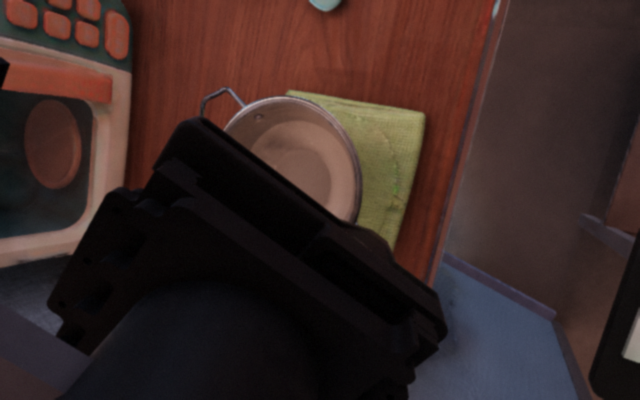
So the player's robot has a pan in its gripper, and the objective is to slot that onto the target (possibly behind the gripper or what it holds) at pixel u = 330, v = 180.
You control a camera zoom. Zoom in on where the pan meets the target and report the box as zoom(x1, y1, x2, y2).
zoom(150, 0, 490, 340)
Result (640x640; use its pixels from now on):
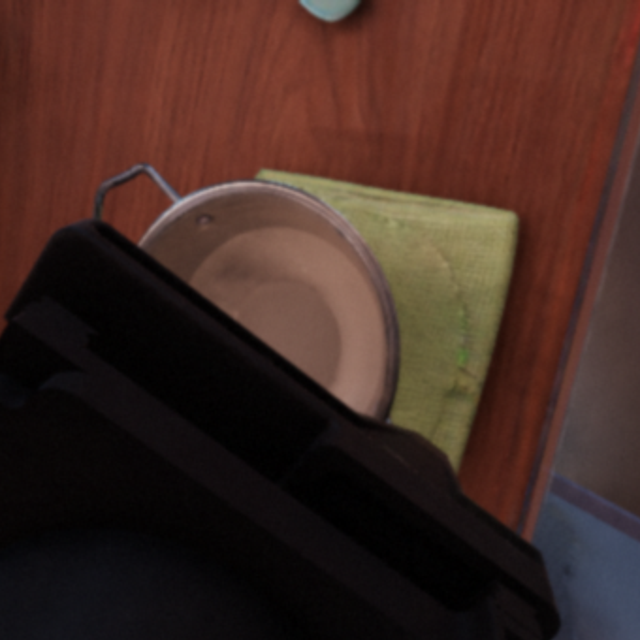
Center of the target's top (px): [340, 339]
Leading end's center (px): [286, 343]
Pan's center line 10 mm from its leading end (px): [271, 344]
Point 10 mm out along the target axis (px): [329, 340]
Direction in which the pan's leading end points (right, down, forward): [0.42, -0.09, 0.90]
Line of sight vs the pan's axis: 27.5°
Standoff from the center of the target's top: 30.0 mm
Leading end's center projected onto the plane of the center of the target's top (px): [323, 339]
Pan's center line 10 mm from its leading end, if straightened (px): [271, 344]
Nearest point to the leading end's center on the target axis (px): [304, 342]
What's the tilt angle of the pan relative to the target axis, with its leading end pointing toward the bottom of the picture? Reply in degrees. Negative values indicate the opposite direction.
-0.4
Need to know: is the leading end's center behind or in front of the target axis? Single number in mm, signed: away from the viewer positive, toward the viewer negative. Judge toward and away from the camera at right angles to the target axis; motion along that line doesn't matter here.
6.8
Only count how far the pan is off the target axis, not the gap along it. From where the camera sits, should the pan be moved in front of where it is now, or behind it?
in front
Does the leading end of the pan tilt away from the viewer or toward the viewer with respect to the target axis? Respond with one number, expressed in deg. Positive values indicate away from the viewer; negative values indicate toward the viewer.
0.7
